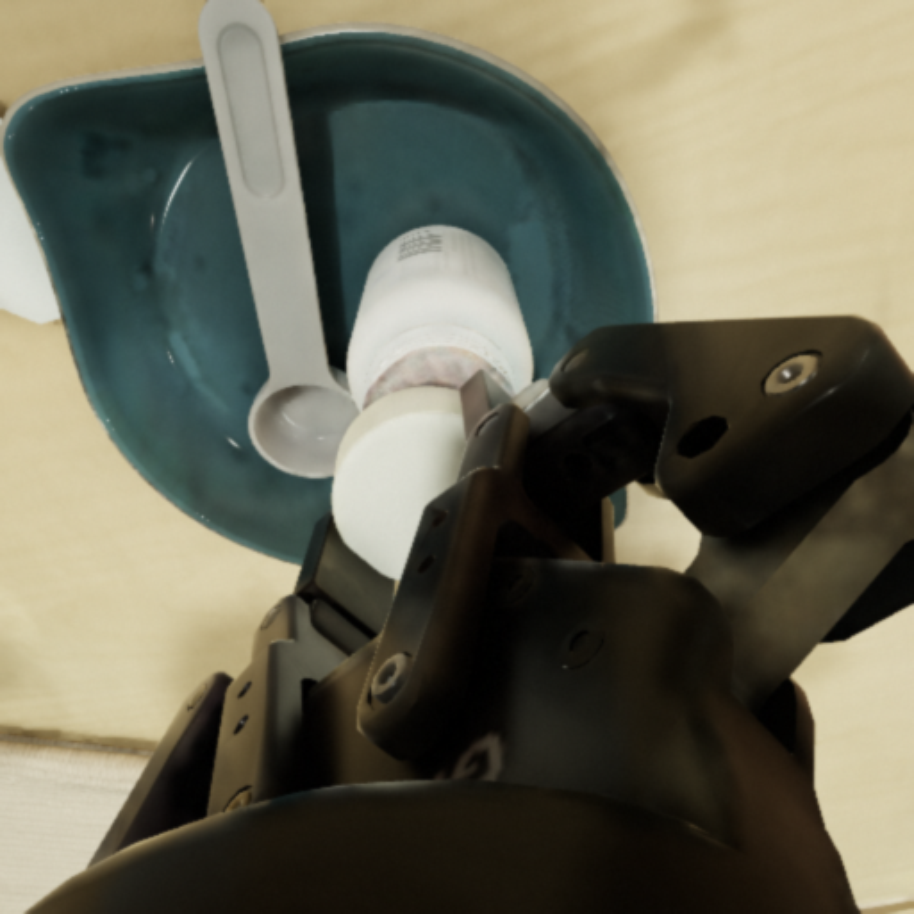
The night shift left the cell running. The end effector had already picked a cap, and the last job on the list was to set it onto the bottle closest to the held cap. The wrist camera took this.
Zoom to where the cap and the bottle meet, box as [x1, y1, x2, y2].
[240, 300, 580, 640]
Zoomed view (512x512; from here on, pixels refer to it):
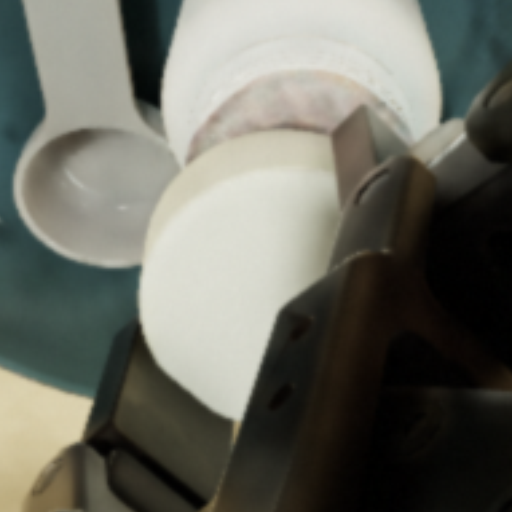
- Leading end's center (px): (282, 257)
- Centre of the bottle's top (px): (302, 179)
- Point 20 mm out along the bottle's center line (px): (303, 245)
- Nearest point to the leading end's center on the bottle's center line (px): (302, 191)
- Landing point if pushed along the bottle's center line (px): (282, 245)

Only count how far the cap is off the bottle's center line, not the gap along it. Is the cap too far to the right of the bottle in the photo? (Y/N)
N

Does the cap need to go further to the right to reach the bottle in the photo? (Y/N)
Y

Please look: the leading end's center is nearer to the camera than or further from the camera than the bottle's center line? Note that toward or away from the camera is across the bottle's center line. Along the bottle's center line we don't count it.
Further

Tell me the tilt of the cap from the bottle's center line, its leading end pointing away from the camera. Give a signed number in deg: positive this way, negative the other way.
7

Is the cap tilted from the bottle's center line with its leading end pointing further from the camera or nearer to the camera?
Further
